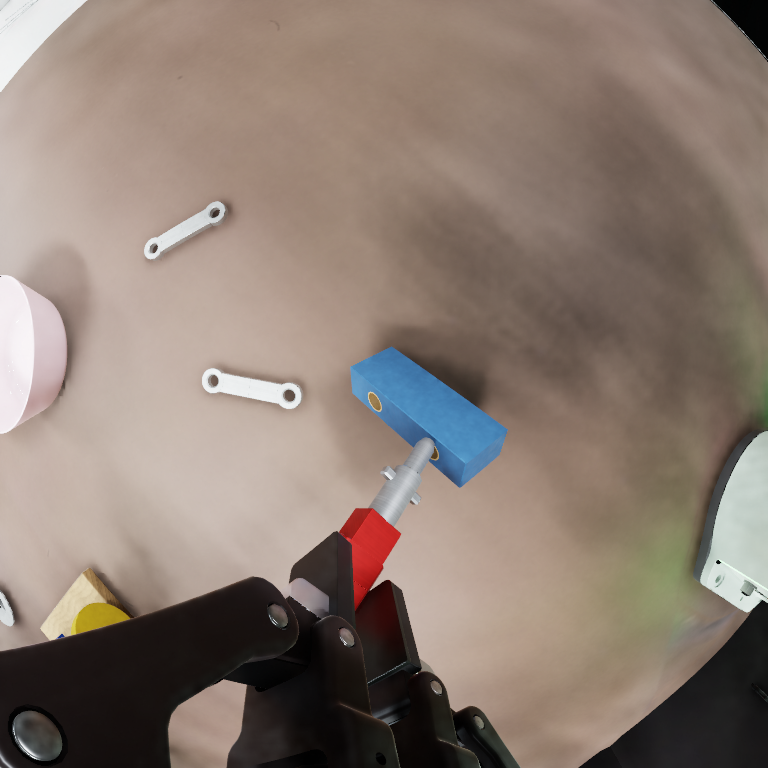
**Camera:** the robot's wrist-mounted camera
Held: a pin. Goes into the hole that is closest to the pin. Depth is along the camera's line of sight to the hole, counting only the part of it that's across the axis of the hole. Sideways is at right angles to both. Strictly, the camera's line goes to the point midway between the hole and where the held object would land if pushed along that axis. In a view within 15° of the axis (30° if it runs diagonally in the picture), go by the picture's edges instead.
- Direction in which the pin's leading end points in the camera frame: [0.51, -0.64, 0.58]
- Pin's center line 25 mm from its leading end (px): (399, 488)
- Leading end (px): (428, 441)
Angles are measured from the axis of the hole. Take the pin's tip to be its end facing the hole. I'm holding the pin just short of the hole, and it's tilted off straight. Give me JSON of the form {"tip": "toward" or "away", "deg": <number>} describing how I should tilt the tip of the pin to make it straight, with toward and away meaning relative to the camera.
{"tip": "toward", "deg": 5.1}
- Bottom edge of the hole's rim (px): (436, 458)
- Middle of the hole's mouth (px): (430, 449)
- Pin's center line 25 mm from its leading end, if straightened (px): (382, 472)
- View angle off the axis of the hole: 61.3°
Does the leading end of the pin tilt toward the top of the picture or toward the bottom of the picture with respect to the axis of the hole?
Up
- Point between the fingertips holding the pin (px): (347, 581)
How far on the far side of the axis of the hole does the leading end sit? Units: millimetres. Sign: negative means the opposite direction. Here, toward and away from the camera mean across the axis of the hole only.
-5
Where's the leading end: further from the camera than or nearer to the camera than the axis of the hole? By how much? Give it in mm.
5 mm nearer
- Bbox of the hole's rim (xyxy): [422, 440, 437, 459]
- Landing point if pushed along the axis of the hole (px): (430, 440)
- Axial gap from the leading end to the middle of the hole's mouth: 1 mm
